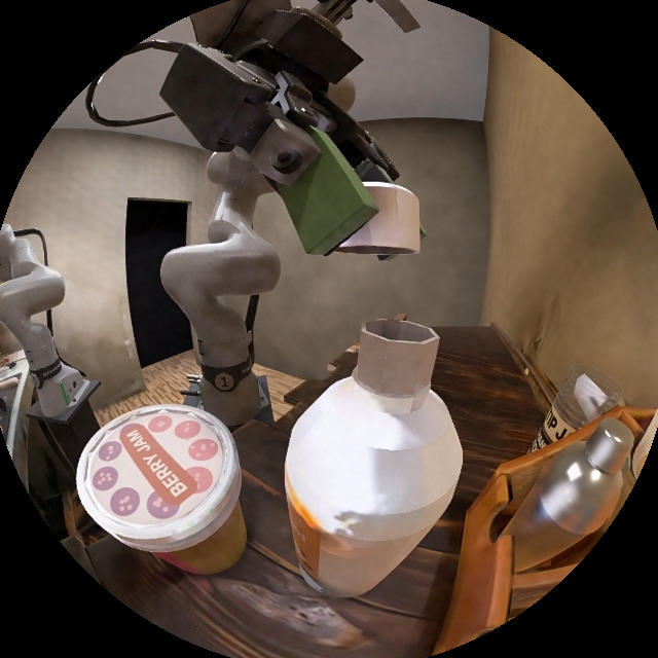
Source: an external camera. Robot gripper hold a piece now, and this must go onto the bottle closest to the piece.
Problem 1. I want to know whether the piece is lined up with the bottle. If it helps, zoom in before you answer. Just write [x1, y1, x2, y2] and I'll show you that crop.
[240, 160, 460, 380]
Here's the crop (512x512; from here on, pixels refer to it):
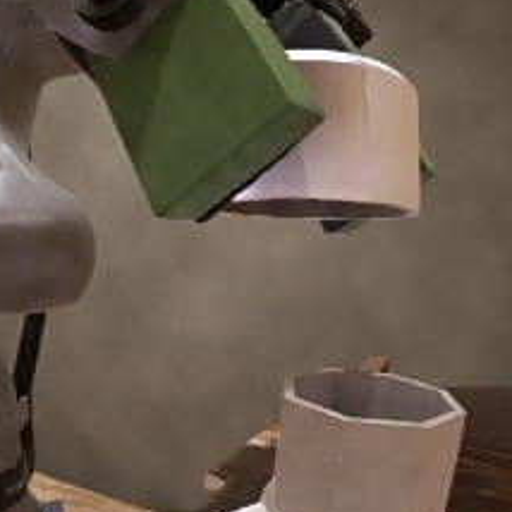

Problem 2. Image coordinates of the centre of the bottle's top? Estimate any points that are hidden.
(371, 393)

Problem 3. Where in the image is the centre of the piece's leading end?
(310, 210)

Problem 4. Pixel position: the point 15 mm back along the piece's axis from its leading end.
(310, 116)

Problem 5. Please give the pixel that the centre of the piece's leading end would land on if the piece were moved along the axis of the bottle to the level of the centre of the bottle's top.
(298, 370)

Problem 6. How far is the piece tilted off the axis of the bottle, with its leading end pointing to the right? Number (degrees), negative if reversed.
3

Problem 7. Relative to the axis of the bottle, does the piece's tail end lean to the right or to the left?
left

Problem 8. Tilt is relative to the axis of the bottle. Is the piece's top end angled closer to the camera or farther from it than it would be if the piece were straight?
It's angled farther from the camera.

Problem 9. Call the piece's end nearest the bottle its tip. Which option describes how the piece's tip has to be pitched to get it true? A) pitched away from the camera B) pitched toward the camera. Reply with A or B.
A

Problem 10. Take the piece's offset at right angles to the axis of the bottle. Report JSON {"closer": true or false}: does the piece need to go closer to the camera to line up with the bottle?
{"closer": true}

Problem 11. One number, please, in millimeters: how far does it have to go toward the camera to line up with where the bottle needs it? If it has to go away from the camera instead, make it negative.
+8.2 mm

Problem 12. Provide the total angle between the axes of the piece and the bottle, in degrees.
4
